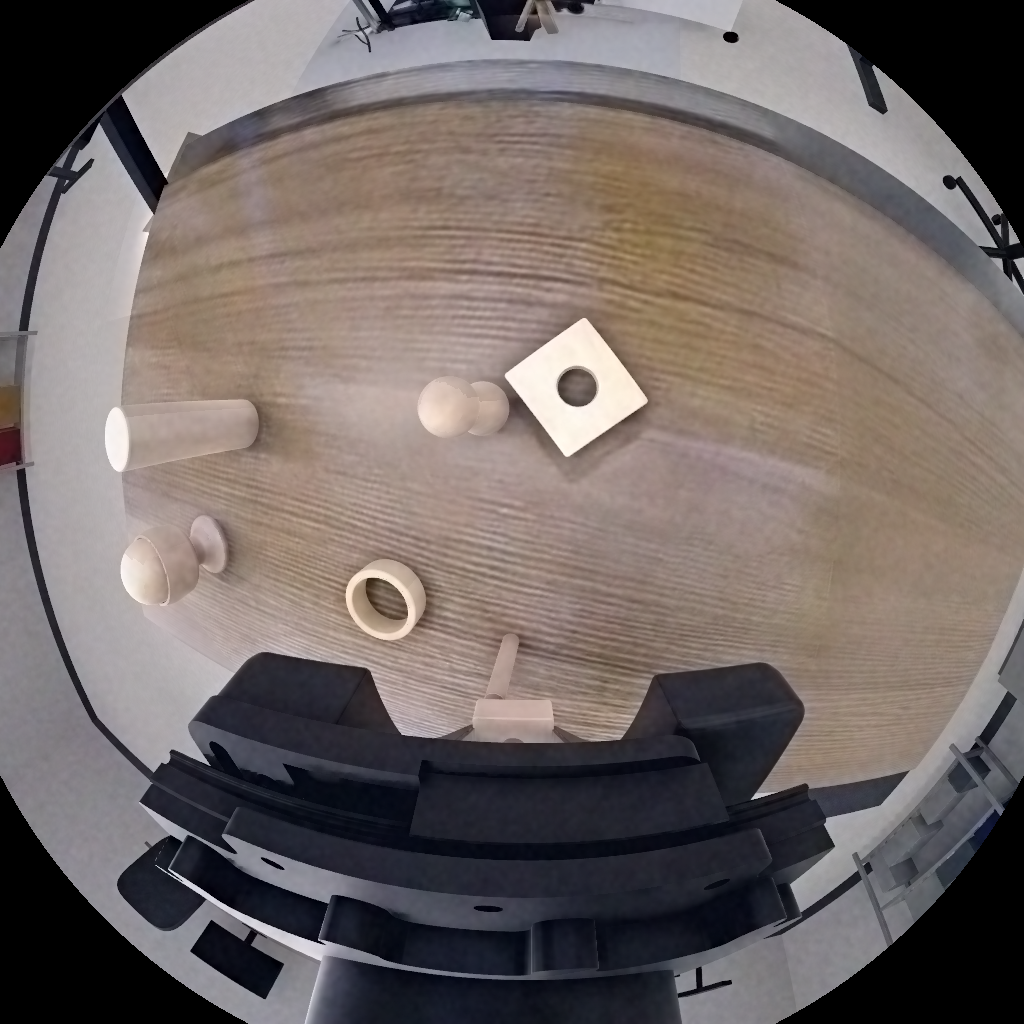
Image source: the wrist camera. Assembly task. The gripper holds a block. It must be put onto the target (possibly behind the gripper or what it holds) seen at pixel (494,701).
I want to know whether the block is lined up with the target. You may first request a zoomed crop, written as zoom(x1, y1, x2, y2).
zoom(460, 680, 570, 790)
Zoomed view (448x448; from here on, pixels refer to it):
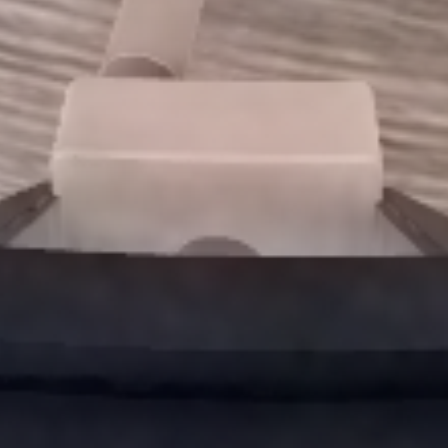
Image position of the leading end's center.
(219, 198)
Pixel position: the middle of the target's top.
(139, 86)
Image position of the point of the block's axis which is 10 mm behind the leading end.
(216, 251)
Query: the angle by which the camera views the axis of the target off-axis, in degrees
43°
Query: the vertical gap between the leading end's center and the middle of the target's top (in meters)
0.0069 m
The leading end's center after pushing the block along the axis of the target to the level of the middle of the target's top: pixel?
(228, 153)
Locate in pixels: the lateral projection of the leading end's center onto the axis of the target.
(126, 130)
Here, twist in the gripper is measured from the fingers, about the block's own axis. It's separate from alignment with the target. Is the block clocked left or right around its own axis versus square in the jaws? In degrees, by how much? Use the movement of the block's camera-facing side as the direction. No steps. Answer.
0°
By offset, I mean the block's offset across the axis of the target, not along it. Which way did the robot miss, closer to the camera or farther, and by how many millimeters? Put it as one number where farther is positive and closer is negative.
+6.7 mm
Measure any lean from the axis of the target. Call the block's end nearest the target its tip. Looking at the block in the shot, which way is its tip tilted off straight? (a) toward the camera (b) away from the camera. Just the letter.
b
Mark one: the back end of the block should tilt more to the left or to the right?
left
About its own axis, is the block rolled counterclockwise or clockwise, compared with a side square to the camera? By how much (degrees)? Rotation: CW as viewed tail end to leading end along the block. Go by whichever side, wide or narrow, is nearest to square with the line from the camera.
counterclockwise, 2°
